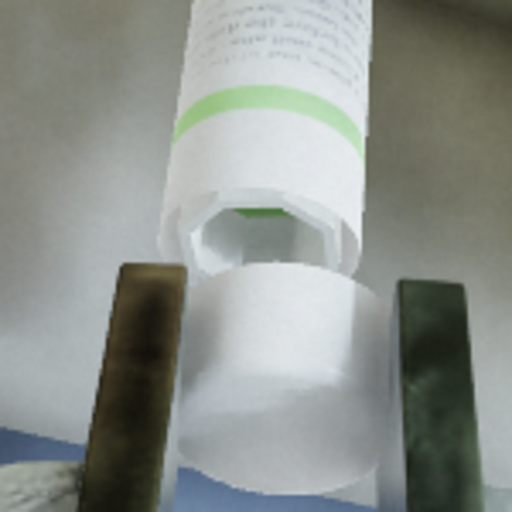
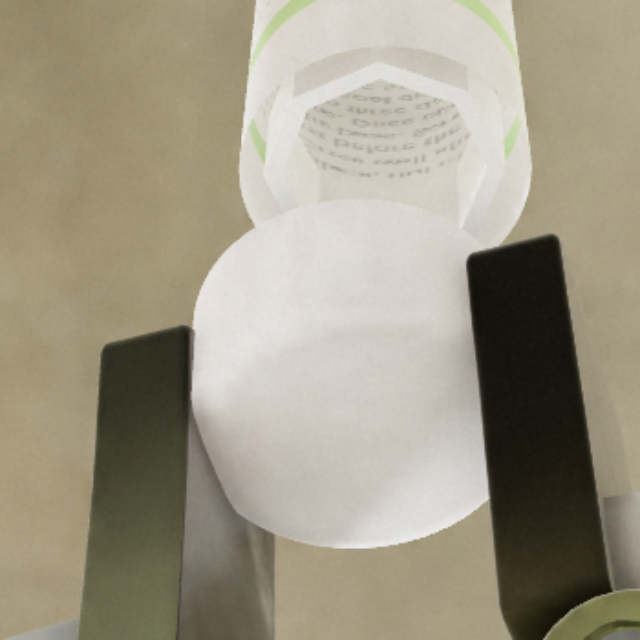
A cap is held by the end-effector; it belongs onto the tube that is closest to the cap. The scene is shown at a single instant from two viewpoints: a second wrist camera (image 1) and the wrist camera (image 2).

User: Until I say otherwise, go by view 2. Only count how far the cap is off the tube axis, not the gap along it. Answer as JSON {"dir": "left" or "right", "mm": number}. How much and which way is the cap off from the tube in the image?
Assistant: {"dir": "left", "mm": 2.1}

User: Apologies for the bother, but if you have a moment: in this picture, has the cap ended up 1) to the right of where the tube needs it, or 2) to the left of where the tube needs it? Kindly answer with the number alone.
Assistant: 2

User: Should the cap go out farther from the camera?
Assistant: No

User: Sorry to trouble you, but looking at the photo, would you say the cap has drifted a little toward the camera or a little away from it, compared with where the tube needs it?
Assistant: away

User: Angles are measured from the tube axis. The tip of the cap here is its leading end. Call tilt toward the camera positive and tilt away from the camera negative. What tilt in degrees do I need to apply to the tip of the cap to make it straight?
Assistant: -5°

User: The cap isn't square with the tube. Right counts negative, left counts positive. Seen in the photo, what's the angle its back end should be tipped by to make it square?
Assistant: 2°
